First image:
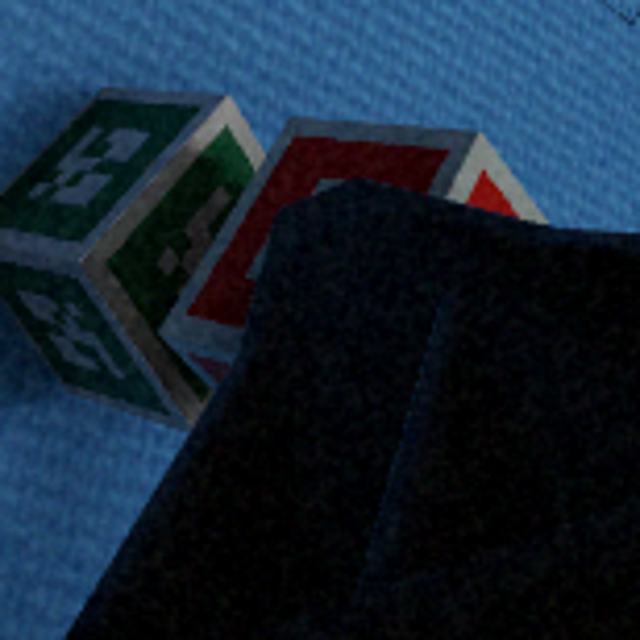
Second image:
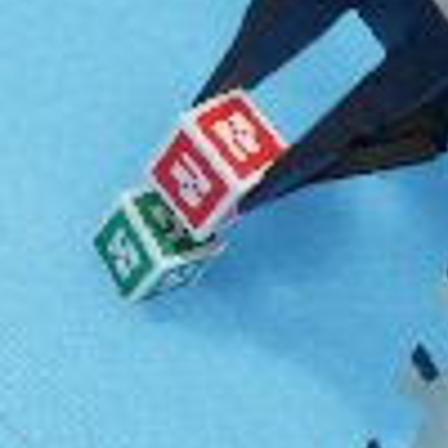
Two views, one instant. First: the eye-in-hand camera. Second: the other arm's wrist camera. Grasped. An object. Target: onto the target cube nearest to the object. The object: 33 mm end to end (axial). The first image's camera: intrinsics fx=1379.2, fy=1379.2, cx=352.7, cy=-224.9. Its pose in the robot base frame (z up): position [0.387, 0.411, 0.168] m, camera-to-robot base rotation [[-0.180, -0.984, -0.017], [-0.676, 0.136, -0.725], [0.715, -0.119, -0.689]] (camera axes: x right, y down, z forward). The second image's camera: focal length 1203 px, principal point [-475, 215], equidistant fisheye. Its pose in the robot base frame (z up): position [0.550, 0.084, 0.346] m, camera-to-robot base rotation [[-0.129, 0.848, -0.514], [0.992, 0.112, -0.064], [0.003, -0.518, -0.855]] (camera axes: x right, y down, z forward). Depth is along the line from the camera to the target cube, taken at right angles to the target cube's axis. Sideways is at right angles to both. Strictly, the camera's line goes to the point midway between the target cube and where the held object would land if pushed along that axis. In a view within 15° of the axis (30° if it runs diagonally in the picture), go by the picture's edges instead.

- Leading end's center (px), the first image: [295, 294]
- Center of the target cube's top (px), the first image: [214, 260]
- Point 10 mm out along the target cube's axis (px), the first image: [261, 269]
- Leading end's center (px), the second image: [198, 189]
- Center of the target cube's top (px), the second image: [174, 219]
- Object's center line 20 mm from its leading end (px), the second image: [223, 157]
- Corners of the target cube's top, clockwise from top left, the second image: [119, 192], [184, 171], [227, 245], [163, 269]
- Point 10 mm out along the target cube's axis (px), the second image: [186, 204]
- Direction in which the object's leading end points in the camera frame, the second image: [0.00, 0.52, 0.85]
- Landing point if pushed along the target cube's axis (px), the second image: [177, 215]
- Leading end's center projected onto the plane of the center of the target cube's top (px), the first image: [208, 276]
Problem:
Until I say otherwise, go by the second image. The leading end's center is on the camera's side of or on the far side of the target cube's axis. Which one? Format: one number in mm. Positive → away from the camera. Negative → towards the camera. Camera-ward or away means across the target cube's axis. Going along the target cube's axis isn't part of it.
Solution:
2.3
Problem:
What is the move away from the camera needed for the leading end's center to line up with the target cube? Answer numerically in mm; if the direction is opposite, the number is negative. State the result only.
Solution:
-2.3
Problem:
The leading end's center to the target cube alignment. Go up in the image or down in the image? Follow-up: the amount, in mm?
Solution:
0.0 mm
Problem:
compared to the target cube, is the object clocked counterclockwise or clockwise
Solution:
counterclockwise
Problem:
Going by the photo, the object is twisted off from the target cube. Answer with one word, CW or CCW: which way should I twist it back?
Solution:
CW
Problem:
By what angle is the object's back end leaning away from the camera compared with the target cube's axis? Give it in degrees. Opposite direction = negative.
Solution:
0
